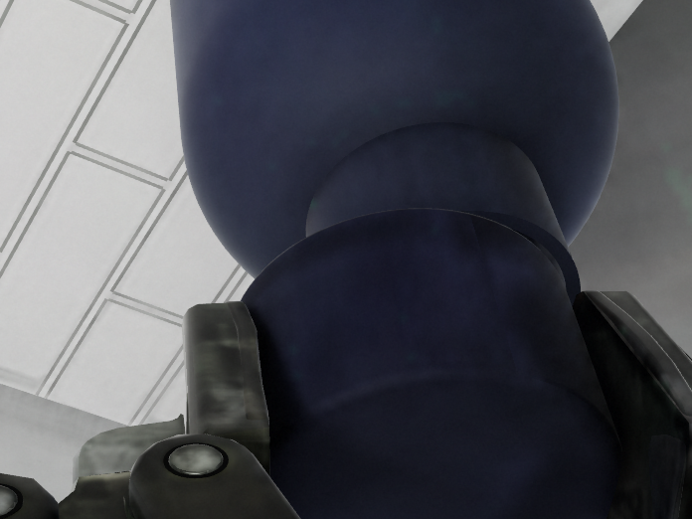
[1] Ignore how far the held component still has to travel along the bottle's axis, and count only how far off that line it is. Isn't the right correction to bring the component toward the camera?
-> No
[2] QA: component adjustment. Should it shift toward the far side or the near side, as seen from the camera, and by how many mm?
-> Far side, 16.6 mm
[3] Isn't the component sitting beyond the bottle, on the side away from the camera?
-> No
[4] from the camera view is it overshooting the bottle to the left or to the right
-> to the left
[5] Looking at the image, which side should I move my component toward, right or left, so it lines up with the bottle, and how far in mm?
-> Right, 7.7 mm
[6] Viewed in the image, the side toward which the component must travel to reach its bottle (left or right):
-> Right
